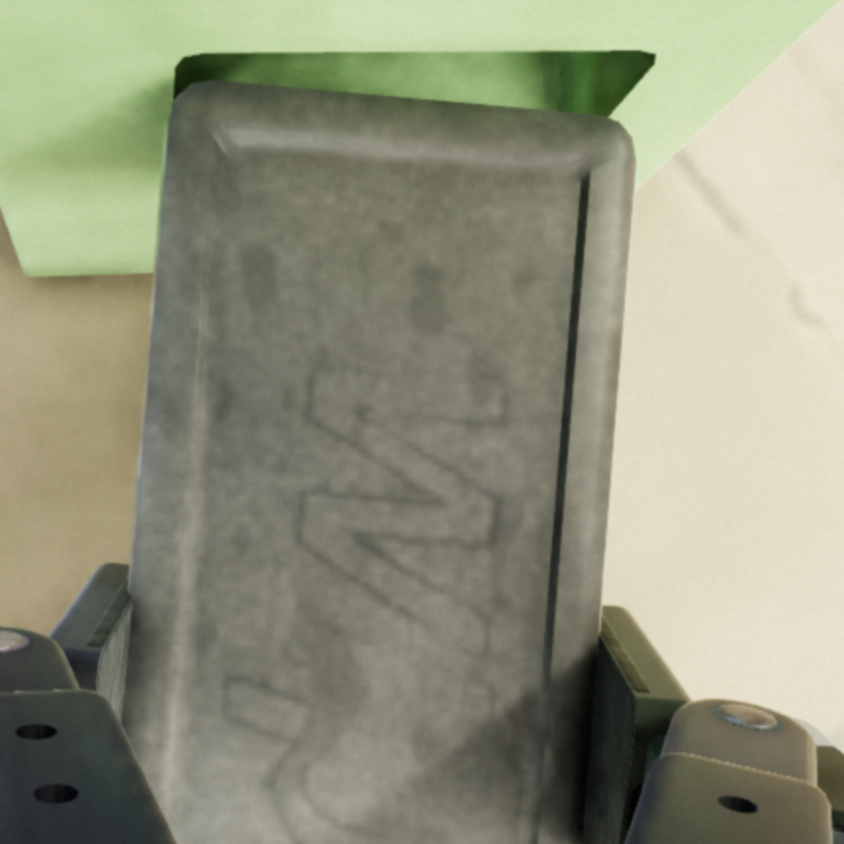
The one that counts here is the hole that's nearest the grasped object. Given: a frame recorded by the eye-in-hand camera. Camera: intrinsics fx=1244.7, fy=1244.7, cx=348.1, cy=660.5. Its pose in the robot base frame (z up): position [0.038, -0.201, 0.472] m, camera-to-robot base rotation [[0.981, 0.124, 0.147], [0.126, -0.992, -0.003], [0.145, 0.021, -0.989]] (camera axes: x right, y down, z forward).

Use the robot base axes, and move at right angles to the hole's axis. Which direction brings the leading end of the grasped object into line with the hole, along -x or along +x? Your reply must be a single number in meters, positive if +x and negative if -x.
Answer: 0.0007

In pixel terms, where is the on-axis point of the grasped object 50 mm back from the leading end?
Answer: [365, 571]

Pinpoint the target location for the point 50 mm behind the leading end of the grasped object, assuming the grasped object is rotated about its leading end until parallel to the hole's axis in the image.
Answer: [430, 571]

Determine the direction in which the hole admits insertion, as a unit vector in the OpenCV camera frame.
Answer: [-0.08, -1.00, -0.03]

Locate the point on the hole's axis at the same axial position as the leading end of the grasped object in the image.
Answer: [402, 148]

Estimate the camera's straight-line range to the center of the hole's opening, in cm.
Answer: 16.0 cm

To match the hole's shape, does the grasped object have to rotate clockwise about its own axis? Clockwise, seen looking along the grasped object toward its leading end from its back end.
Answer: yes

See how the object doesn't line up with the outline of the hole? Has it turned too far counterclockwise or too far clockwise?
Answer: counterclockwise

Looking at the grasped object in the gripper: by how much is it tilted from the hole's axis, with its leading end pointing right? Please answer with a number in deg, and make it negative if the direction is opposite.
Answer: 8.7

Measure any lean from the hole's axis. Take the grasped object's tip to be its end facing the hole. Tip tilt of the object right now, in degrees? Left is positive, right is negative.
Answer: -8.7°

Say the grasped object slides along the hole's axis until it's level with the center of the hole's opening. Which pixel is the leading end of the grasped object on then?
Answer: [396, 107]

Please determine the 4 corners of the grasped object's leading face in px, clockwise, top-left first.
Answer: [182, 67], [632, 109], [575, 204], [205, 171]

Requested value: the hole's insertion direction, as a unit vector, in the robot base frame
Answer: [-0.20, 0.98, 0.00]

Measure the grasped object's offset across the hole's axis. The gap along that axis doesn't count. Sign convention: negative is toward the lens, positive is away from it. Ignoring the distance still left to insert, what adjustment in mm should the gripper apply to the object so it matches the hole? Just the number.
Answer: 1.9

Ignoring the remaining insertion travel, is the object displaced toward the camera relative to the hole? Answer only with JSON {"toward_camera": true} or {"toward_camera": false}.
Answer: {"toward_camera": true}

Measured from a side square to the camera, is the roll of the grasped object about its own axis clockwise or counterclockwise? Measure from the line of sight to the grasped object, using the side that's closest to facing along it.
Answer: clockwise

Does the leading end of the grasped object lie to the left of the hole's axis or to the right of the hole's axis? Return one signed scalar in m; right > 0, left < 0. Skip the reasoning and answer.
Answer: -0.0003

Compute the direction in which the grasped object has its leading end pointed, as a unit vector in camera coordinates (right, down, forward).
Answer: [0.08, -1.00, -0.01]

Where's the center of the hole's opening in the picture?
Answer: [399, 113]

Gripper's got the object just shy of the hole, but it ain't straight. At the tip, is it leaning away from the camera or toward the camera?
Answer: Away

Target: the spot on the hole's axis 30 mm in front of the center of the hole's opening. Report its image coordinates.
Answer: [418, 369]

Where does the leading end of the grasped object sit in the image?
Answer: [399, 143]

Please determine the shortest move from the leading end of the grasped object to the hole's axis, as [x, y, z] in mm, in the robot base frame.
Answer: [0.7, 0.1, -1.8]

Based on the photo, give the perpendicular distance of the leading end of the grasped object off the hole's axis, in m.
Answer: 0.0019 m
